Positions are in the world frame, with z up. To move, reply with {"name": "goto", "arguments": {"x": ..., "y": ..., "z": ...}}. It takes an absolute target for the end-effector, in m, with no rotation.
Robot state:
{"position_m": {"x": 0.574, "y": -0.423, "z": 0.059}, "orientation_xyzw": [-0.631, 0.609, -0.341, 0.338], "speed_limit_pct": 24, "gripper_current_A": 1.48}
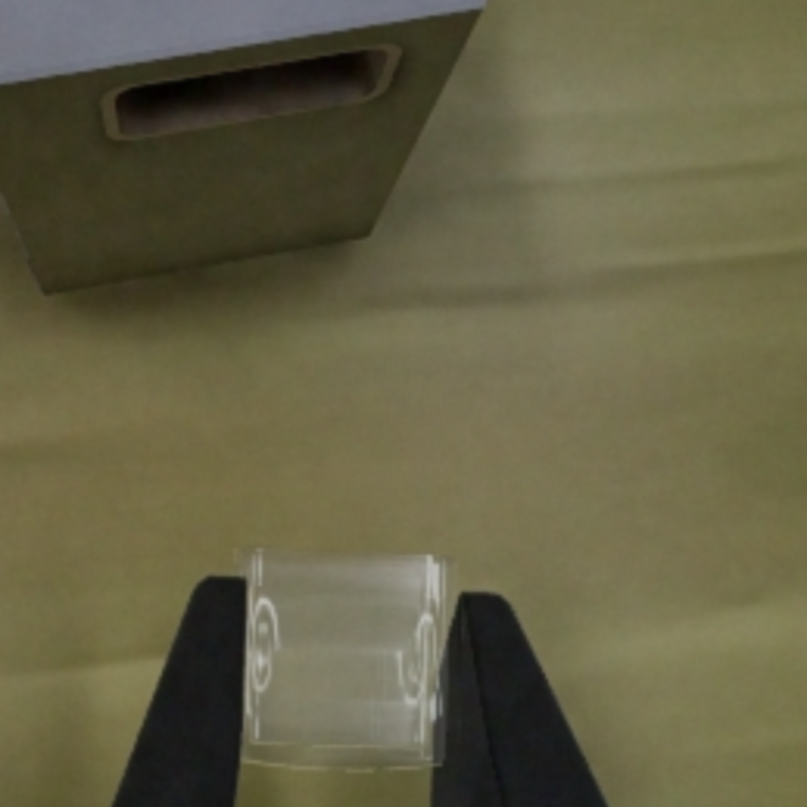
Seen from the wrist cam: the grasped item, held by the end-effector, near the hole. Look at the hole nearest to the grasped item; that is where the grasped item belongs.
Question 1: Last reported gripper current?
1.48 A
